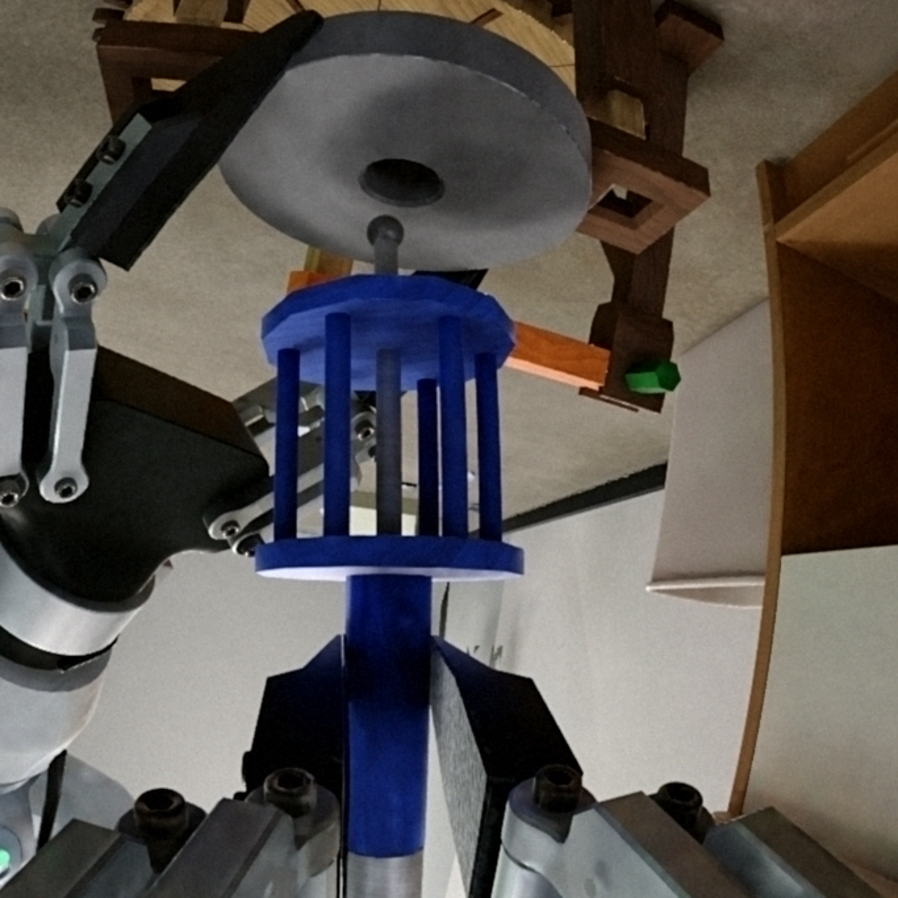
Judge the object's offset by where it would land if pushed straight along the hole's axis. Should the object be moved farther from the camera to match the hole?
No
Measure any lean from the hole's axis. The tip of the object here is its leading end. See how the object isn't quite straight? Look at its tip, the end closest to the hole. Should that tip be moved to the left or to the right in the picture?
Right
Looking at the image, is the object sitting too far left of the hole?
Yes
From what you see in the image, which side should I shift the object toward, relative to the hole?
The right
